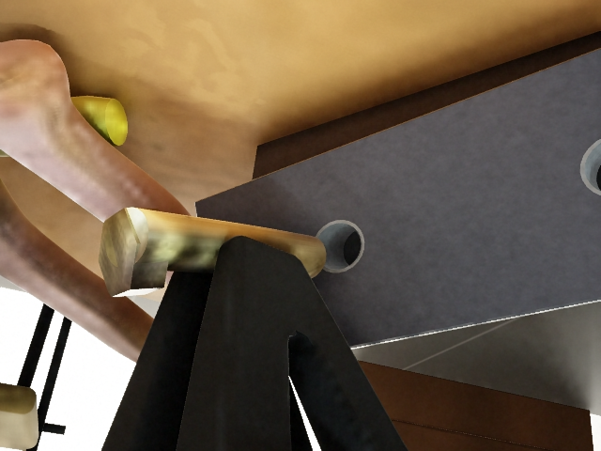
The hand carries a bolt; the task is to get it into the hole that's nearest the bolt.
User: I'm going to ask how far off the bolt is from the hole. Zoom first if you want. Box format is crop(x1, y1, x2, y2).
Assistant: crop(170, 180, 390, 400)
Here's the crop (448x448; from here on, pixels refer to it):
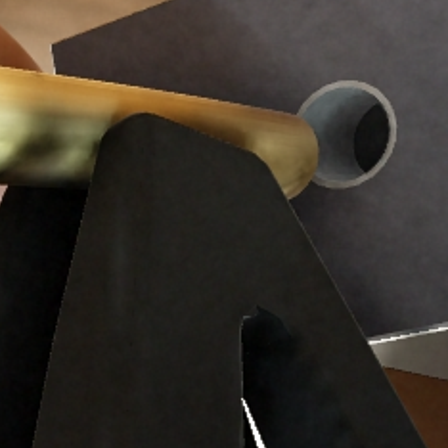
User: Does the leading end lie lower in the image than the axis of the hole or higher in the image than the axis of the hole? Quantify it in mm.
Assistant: Lower, 2.6 mm
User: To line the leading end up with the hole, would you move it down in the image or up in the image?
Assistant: Up
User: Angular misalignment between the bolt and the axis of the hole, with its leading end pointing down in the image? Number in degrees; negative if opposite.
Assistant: 1
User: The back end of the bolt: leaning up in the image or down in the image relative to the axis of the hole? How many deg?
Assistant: Up, 1 degree
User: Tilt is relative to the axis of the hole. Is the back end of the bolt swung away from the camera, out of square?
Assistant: Yes
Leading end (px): [285, 158]
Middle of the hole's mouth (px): [342, 134]
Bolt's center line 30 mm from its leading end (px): [25, 130]
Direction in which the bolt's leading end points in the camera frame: [0.60, 0.10, 0.79]
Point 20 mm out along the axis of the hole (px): [217, 121]
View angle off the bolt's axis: 37 degrees
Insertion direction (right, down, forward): [0.54, 0.08, 0.84]
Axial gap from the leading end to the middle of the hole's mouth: 9.2 mm
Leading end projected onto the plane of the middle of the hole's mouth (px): [338, 162]
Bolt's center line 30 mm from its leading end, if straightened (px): [48, 142]
